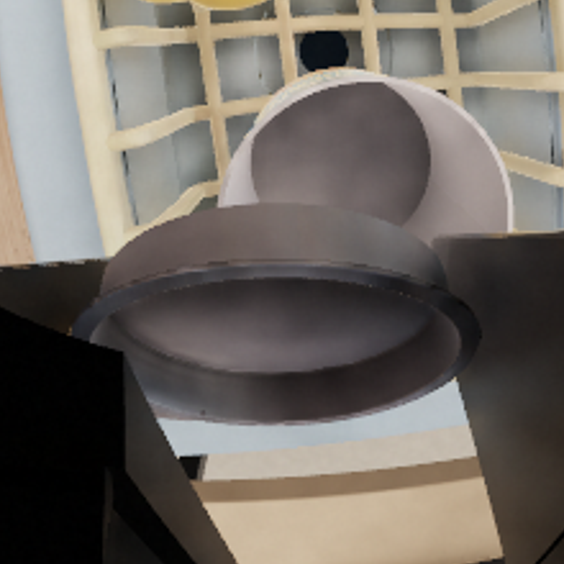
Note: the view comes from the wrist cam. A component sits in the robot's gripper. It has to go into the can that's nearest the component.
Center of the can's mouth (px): [368, 230]
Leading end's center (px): [274, 307]
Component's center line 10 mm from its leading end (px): [275, 360]
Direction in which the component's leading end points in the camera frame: [-0.03, -0.77, 0.63]
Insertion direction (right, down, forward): [0.00, -0.21, 0.98]
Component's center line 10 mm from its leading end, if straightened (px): [272, 332]
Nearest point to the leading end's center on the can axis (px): [384, 265]
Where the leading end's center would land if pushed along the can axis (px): [277, 265]
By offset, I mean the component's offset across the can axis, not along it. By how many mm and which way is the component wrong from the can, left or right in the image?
19.5 mm left
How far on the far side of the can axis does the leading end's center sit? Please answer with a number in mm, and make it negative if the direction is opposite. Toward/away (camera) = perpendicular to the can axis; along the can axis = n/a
4.5
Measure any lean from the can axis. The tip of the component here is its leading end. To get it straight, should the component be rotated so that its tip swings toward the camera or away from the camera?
Away from the camera
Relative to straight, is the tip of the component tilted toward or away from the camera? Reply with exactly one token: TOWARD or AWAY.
TOWARD
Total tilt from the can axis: 39°
